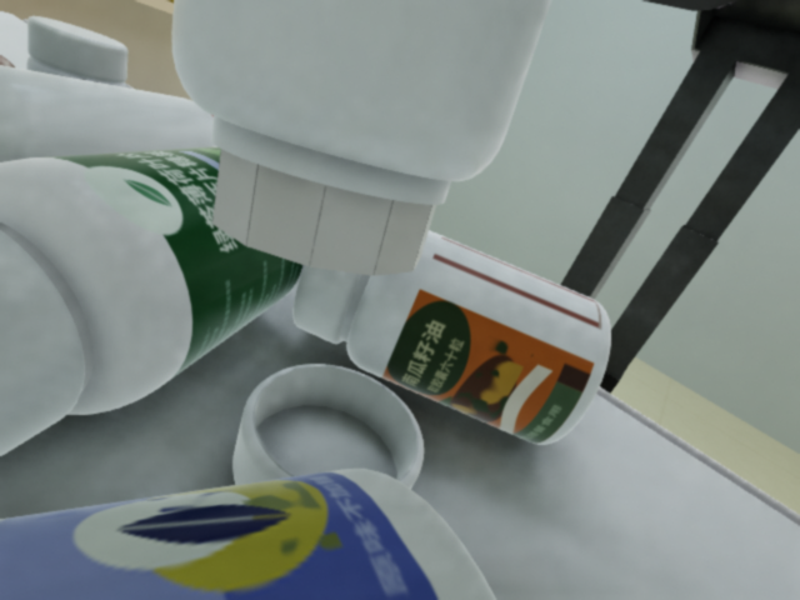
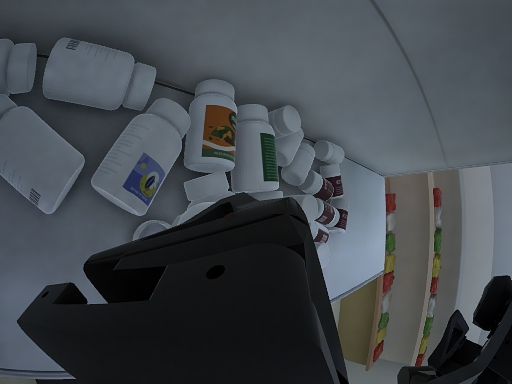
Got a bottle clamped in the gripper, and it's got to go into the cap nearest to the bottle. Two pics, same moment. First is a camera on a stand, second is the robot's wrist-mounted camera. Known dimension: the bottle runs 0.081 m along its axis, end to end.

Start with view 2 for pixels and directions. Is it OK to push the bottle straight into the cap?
No. Tilt the bottle's back end 7° toward the viewer, pivoting on its leading end. Move the bottle 12.8 mm toward the bottom of the picture and 7.3 mm toward the viewer. Then push it straight in.
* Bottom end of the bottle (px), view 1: (321, 234)
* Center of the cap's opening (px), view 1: (340, 420)
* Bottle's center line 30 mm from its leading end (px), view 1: (364, 33)
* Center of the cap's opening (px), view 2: (158, 244)
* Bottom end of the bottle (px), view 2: (189, 235)
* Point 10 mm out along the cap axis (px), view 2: (162, 245)
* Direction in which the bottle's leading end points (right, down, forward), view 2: [-0.75, 0.04, 0.66]
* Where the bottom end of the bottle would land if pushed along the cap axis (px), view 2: (169, 231)
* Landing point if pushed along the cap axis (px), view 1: (270, 409)
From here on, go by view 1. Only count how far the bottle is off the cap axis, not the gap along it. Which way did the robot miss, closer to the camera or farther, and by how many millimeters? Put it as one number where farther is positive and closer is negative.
-2.8 mm
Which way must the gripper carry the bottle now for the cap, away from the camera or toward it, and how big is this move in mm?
Away from the camera, 2.8 mm.
